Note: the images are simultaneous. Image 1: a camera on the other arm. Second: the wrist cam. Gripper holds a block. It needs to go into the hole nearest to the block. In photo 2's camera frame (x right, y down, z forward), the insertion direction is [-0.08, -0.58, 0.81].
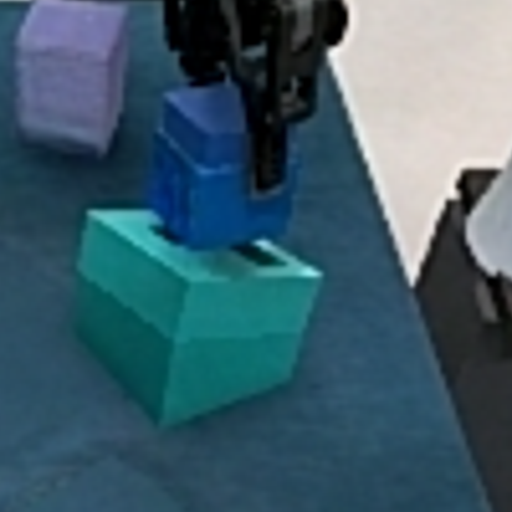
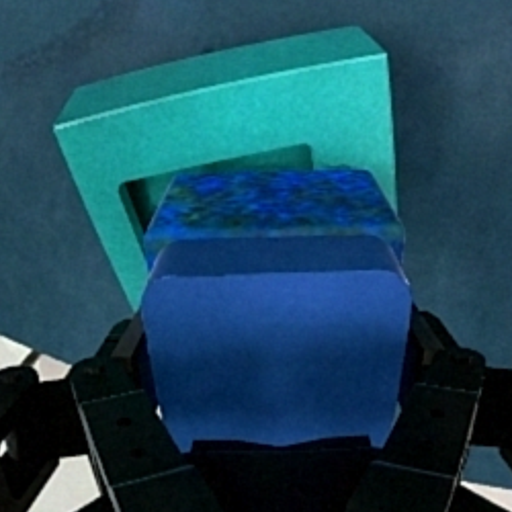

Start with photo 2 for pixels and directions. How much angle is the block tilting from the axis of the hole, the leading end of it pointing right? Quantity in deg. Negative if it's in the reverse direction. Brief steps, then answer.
Leading end at [274, 262]
50 mm back along its center line: [277, 355]
If it were straight, that would be at [294, 381]
The difference has a component of 14.7 px left
At about 3.85 px/mm, that's 14.7 / 3.85 = 3.8 mm
Its tail end leans asin(3.8 / 50) = 4° that way, so its leading end points right
=> +4

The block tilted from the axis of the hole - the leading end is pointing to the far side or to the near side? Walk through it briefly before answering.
If it were straight, the block would be seen about 40° from end-on
It's seen about 28° from end-on
Its tail end leans 40 - 28 = 12° to the near side, so its leading end points to the far side
=> far side

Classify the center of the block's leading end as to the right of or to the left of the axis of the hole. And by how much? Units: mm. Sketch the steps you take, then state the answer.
Leading end at [274, 262], hole at [233, 242]
Gap along the axis ≈ 11.3 mm
Pushed straight in, it lands at [270, 242]
Its miss has a component of 37.2 px right
Scale that way ≈ 2.84 px/mm
Offset = 37.2 / 2.84 = 13.1 mm
=> right, 13.1 mm

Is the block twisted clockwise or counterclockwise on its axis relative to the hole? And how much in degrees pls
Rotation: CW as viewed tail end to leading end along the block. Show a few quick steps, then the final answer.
Across its leading end, its midline runs from [179, 264] to [369, 259]
Matched to the hole, that would run from [182, 277] to [368, 246]
So it's rolled about 9° clockwise
=> clockwise, 9°

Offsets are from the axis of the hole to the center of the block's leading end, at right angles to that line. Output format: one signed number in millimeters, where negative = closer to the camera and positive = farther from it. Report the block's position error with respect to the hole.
2.1

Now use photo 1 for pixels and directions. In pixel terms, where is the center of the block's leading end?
[215, 218]

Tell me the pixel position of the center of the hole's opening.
[218, 246]

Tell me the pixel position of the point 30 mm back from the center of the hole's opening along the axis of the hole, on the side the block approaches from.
[233, 192]

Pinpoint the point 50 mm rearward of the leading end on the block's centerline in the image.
[229, 127]

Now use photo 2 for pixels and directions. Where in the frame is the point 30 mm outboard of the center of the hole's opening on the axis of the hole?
[238, 301]

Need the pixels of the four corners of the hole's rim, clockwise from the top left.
[114, 184], [312, 141], [333, 289], [171, 321]

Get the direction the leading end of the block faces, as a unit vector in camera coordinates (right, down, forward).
[0.02, -0.41, 0.91]

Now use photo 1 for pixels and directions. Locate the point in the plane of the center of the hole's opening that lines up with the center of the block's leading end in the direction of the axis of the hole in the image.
[210, 238]
